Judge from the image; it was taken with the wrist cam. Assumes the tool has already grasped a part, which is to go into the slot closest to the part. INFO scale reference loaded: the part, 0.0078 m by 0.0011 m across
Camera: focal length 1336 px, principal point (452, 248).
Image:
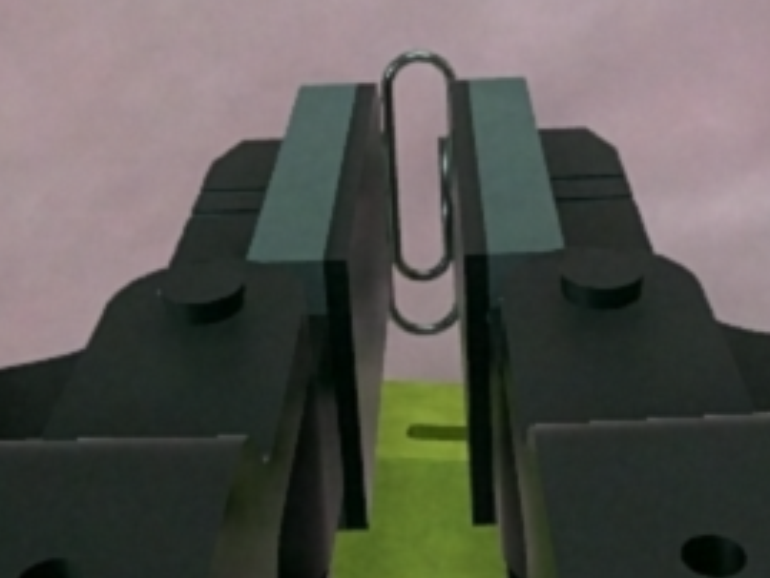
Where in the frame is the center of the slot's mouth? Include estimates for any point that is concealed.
(451, 433)
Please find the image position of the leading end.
(426, 335)
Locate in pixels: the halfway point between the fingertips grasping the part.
(418, 212)
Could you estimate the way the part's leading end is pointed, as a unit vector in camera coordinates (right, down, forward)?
[0.03, 0.92, 0.39]
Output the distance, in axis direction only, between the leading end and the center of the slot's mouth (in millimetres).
16.0 mm
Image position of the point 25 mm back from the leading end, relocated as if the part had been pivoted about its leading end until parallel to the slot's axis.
(415, 91)
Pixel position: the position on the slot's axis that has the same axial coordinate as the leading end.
(446, 301)
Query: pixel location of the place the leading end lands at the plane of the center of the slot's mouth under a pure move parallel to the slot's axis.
(432, 471)
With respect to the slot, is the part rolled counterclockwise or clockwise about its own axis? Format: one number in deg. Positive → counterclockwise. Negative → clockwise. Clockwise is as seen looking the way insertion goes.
+9
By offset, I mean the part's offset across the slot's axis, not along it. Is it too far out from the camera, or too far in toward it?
Too far in toward the camera, 6.7 mm.
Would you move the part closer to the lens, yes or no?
No
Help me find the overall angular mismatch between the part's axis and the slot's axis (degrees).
3°
